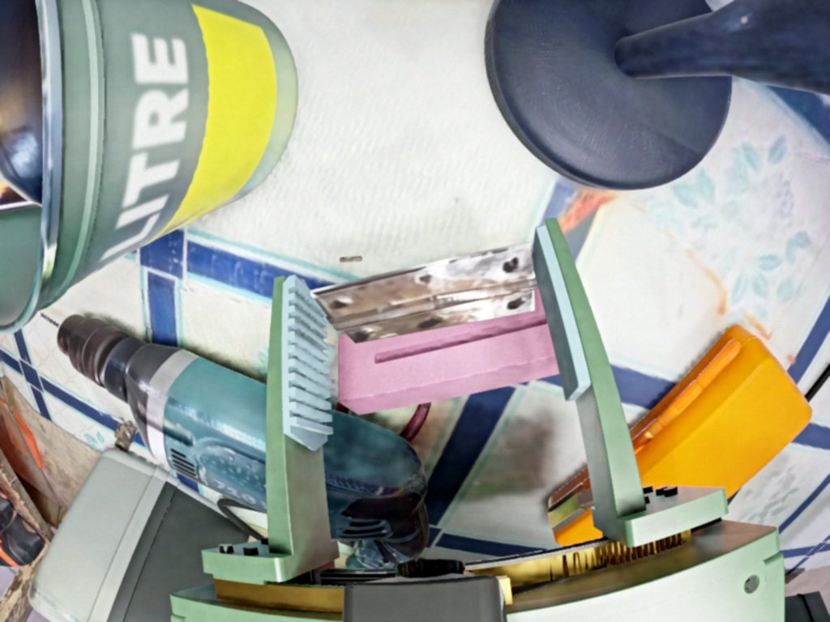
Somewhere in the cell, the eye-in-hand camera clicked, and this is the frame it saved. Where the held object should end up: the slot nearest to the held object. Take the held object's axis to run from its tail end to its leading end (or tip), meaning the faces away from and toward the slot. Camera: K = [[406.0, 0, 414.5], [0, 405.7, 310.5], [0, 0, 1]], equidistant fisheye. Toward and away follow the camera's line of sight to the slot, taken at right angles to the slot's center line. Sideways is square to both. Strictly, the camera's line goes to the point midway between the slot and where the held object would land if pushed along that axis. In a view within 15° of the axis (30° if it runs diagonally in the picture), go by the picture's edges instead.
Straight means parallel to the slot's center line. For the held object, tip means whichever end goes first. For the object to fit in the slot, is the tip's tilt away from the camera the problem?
Yes
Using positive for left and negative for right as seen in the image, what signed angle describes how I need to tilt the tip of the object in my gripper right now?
-5°
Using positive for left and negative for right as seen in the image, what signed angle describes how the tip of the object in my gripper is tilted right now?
5°
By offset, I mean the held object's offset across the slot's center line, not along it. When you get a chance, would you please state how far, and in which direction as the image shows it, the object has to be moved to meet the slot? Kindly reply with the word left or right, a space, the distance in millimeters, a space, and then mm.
right 2.7 mm
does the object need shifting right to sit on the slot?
yes
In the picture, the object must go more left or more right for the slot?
More right
